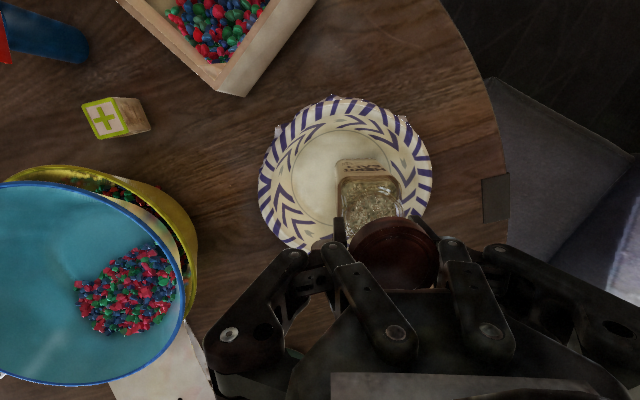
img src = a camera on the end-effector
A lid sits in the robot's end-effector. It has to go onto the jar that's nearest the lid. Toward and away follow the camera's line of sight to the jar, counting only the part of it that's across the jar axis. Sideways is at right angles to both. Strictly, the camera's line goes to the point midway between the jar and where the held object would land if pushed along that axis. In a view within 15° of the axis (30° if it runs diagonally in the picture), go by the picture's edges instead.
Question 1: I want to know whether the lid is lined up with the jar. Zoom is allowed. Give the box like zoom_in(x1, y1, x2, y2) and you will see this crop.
zoom_in(310, 160, 470, 320)
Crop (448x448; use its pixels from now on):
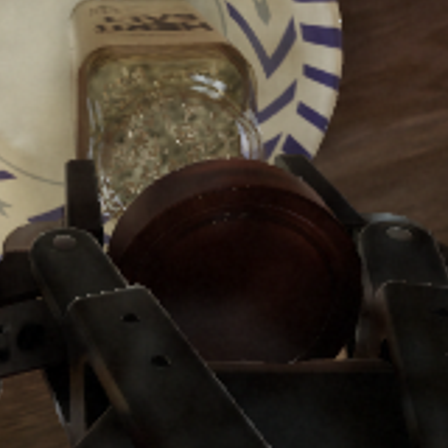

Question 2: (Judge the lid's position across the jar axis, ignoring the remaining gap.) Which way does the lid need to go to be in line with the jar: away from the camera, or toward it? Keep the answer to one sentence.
It needs to go toward the camera.

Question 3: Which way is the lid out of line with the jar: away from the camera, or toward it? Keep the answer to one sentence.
It is out of line away from the camera.

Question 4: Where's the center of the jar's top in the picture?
(184, 179)

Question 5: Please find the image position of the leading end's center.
(220, 264)

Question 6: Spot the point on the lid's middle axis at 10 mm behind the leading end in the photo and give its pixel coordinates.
(233, 294)

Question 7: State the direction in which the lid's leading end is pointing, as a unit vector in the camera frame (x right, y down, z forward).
[0.03, -0.32, 0.95]

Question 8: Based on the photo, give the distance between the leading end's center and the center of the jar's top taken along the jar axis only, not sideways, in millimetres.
25.4 mm

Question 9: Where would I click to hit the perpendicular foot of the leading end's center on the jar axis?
(211, 237)

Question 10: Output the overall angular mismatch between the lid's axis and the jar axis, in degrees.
1 degree
